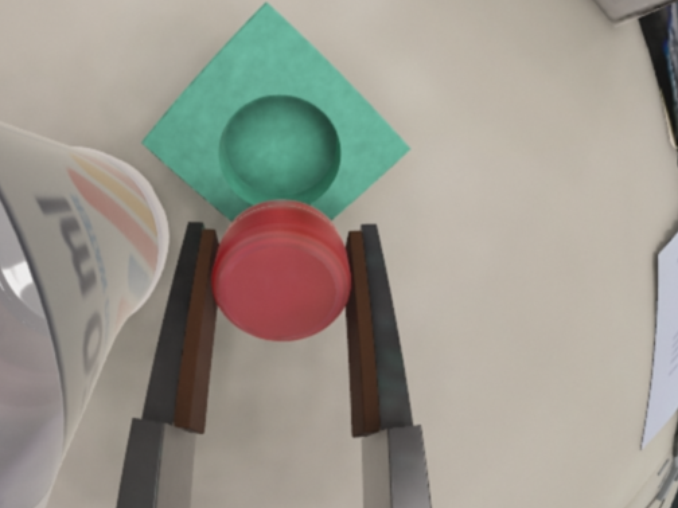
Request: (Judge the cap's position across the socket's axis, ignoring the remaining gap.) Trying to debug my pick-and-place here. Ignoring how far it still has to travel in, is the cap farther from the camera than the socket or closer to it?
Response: Farther
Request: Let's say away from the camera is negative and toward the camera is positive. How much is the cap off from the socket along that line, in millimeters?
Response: -22.5 mm
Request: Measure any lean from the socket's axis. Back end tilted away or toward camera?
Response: toward
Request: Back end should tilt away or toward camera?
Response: away
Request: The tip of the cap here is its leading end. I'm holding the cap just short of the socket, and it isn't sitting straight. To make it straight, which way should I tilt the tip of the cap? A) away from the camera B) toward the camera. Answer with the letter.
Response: B
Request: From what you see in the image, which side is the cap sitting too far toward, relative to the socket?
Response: The right
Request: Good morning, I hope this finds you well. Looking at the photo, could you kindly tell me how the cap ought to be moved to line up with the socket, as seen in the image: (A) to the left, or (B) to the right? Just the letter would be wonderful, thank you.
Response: A
